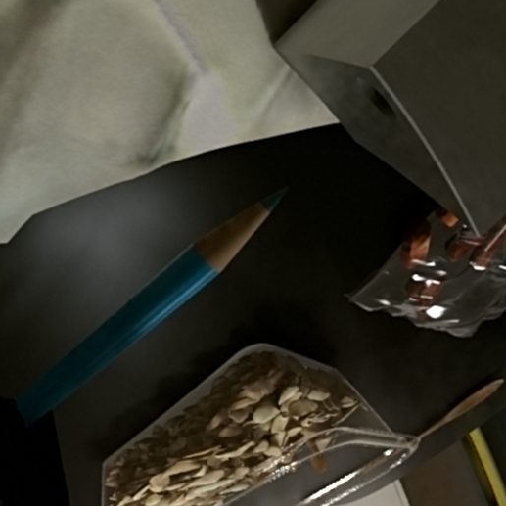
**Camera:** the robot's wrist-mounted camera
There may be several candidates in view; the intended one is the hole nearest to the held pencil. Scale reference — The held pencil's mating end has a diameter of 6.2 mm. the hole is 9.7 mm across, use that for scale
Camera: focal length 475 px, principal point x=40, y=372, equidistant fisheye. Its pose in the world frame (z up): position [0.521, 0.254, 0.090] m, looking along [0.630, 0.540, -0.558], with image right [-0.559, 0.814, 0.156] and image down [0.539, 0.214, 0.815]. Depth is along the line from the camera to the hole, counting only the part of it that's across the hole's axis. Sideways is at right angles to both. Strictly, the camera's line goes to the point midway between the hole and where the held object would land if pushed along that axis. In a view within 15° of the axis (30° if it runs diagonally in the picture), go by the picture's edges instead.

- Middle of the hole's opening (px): x=377, y=100
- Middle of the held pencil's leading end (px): x=290, y=185
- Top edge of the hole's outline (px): x=357, y=78
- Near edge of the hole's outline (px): x=382, y=95
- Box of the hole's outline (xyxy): [357, 77, 398, 122]
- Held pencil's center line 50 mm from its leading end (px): x=100, y=348
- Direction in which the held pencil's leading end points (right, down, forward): [0.58, -0.52, -0.62]
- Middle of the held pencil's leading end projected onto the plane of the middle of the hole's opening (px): x=380, y=100
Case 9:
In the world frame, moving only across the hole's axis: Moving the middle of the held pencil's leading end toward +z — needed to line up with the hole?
No
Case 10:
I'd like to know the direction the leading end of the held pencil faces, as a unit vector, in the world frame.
[-1.00, 0.03, 0.01]
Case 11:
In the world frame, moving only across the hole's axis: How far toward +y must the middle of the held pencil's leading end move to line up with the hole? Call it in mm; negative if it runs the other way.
1.0
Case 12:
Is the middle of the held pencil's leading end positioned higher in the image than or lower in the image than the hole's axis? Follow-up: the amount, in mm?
Lower, 0.4 mm
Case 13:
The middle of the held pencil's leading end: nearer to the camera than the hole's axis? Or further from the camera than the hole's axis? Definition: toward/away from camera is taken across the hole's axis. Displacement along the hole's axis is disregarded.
Nearer
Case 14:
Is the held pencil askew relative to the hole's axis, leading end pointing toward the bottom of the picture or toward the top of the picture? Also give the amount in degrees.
Down, 2°
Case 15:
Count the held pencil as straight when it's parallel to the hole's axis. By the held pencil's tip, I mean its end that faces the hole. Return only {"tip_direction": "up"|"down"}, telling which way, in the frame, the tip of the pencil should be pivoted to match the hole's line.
{"tip_direction": "up"}
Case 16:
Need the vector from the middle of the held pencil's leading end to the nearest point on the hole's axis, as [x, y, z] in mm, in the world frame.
[0.0, 1.0, -1.4]
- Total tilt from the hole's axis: 2°
